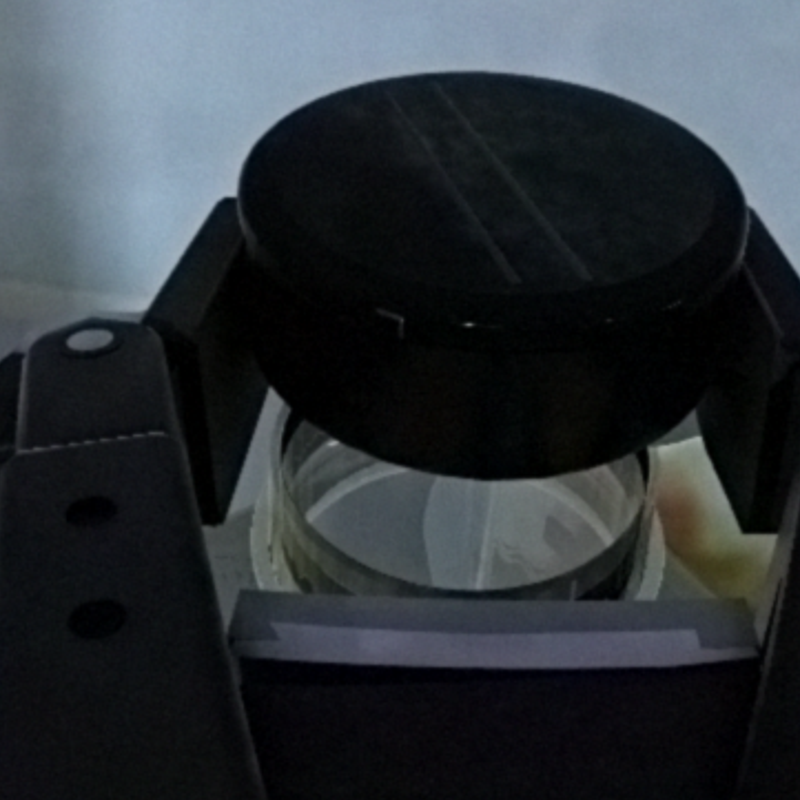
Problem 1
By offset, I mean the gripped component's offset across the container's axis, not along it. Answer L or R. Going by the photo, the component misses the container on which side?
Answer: R

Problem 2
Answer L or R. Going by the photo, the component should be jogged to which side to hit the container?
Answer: L

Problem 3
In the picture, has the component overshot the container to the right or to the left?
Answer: It has overshot to the right.

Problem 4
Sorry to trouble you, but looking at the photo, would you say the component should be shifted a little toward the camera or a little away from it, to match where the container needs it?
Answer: toward
